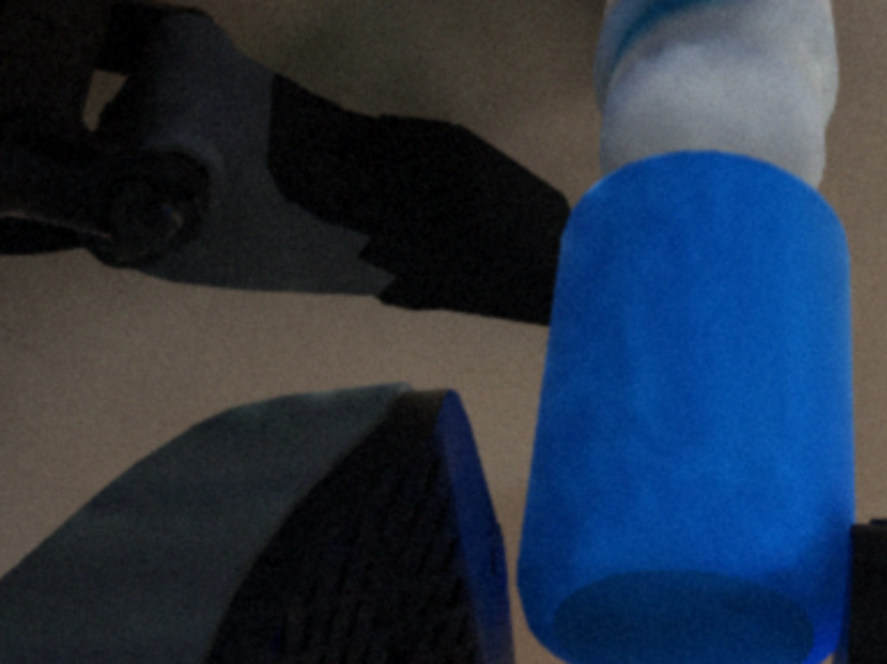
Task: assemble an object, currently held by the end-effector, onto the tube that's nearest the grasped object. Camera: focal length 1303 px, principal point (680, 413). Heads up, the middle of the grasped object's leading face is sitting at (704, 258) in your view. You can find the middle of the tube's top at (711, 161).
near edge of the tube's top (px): (716, 52)
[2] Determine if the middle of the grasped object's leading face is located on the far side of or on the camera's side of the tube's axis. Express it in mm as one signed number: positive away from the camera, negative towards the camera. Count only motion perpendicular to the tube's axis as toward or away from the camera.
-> 0
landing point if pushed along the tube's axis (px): (709, 164)
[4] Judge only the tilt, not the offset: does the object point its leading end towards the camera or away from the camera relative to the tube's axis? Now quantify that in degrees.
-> towards, 14 deg
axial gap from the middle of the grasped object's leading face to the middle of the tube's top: 17 mm
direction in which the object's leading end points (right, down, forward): [0.05, -0.80, 0.60]
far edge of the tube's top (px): (706, 259)
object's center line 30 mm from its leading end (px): (687, 560)
